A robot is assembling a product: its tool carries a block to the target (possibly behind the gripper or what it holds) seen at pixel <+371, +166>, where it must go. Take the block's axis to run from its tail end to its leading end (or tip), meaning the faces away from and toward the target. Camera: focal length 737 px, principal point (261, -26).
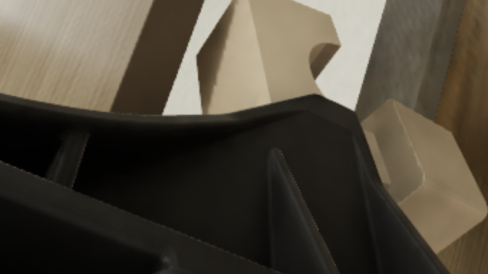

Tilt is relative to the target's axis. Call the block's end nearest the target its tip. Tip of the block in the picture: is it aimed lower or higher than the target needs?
higher
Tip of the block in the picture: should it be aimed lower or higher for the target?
lower
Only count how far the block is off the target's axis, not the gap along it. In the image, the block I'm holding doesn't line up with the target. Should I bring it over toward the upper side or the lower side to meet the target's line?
lower
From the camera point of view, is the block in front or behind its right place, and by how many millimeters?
In front, 3.0 mm
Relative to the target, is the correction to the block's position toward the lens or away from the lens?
Away from the lens
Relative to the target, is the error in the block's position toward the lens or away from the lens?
Toward the lens
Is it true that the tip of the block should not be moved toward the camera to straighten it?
Yes
